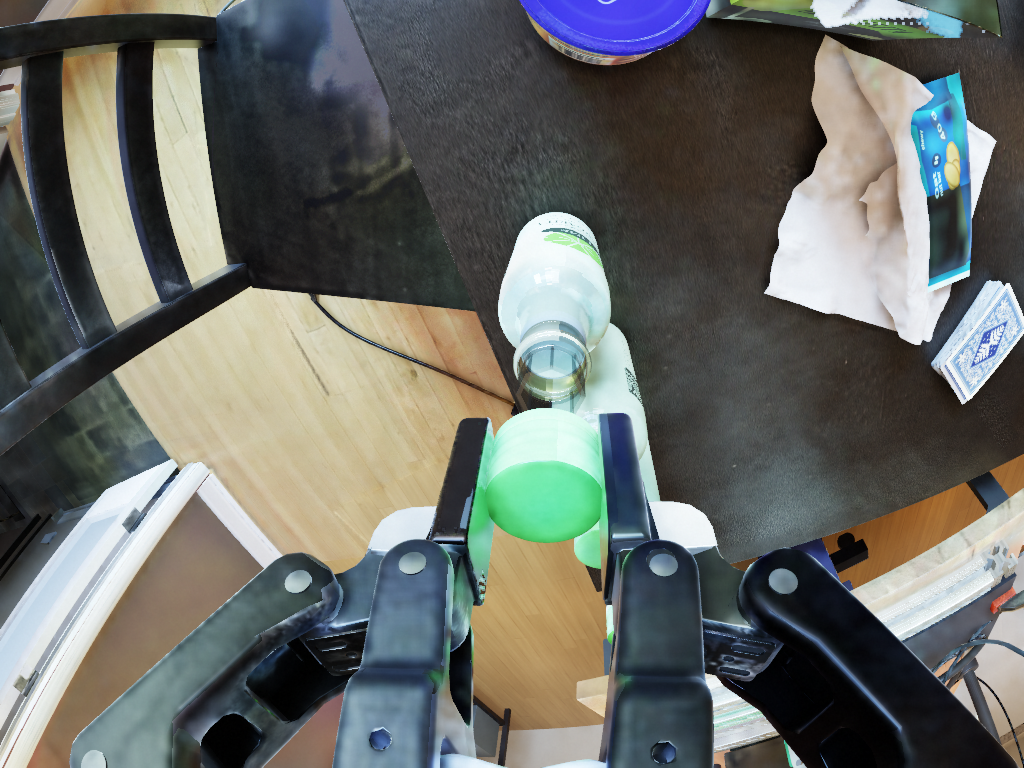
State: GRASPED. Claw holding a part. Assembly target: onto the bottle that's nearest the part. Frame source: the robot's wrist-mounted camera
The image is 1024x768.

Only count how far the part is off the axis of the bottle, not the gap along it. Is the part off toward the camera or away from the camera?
toward the camera
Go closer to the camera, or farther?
Farther.
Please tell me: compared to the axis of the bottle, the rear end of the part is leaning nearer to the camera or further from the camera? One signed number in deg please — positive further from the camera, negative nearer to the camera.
1
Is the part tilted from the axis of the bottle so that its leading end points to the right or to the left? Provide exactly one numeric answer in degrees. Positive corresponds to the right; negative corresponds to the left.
0
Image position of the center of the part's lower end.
(547, 451)
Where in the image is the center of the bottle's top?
(550, 395)
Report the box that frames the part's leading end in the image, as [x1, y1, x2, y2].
[492, 406, 601, 490]
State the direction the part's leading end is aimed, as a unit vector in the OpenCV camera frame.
[0.09, -0.53, 0.84]
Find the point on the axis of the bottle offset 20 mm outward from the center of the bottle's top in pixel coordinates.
(548, 437)
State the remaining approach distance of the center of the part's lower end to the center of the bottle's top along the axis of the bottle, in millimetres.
31.9 mm
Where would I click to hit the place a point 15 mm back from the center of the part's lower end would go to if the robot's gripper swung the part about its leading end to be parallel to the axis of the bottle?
(544, 496)
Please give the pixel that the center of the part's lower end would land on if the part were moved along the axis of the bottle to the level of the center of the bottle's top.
(550, 381)
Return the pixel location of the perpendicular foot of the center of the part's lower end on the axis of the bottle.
(547, 467)
